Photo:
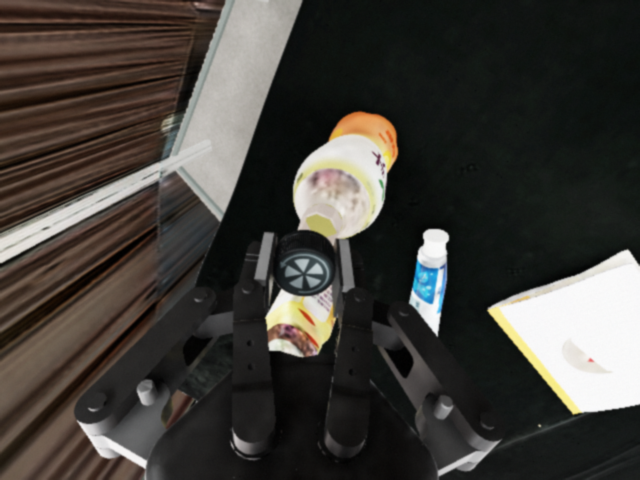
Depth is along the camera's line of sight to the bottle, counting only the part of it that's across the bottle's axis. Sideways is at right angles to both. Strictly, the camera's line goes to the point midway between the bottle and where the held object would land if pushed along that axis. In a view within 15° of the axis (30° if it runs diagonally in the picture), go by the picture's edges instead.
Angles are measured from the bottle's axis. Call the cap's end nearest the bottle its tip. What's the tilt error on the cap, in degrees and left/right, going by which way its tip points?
15° left
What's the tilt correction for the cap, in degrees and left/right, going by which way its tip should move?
15° right
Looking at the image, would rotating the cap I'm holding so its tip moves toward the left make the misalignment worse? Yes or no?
Yes
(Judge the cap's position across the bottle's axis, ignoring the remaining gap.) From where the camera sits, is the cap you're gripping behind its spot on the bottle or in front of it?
In front
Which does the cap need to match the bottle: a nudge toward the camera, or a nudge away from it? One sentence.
It needs a nudge away from the camera.
